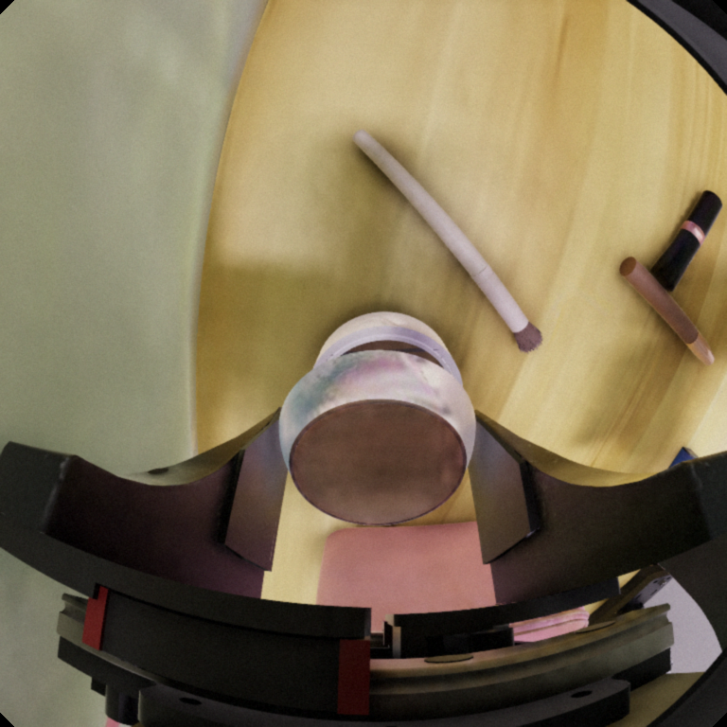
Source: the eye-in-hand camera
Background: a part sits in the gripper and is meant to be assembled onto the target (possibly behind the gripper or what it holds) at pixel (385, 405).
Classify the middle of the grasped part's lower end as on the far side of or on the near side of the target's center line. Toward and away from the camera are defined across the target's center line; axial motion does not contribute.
near side
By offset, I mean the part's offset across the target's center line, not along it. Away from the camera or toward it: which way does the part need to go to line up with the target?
away
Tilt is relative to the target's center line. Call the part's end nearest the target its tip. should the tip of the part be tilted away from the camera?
yes
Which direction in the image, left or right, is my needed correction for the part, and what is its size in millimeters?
Right, 4 mm
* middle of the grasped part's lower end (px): [377, 440]
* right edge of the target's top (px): [457, 401]
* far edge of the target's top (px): [387, 461]
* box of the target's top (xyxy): [313, 336, 456, 460]
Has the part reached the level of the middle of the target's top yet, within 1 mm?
no
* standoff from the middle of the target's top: 34 mm
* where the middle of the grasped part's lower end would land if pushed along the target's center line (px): [376, 396]
